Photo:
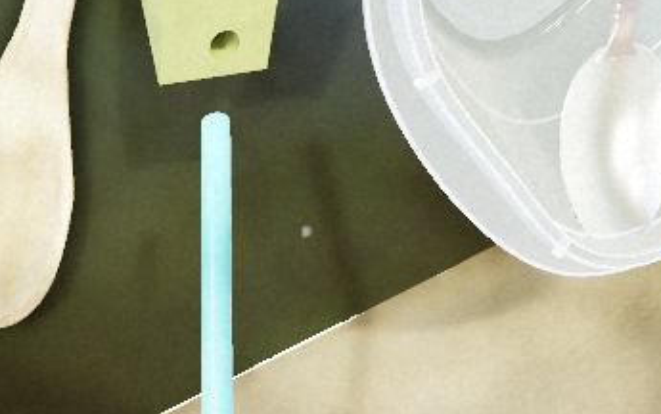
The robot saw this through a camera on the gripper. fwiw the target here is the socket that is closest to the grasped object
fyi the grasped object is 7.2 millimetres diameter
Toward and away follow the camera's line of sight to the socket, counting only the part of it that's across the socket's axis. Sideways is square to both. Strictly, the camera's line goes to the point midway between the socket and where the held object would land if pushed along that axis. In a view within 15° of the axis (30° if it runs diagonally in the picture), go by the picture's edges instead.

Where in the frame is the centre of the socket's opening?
(224, 45)
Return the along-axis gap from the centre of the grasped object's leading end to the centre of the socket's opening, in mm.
24.2
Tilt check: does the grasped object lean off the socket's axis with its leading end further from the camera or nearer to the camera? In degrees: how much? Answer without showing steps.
10 degrees nearer
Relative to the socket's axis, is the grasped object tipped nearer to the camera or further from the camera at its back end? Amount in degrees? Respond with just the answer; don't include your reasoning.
10 degrees further
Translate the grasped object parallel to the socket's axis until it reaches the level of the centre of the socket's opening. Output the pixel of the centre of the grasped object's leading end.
(199, 51)
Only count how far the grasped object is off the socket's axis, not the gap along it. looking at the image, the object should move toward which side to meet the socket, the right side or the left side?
the right side
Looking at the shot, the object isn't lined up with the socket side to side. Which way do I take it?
Right
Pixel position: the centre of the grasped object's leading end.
(215, 120)
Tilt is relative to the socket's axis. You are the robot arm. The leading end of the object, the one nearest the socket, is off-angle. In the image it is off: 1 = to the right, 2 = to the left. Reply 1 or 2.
1
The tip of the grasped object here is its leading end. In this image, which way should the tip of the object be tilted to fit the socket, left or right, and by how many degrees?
Left, 12 degrees
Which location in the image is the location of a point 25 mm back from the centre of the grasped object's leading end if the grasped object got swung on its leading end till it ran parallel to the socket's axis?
(234, 197)
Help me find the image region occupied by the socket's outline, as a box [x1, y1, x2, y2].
[209, 30, 239, 59]
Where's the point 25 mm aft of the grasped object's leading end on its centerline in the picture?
(216, 214)
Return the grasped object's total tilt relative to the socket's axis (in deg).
15
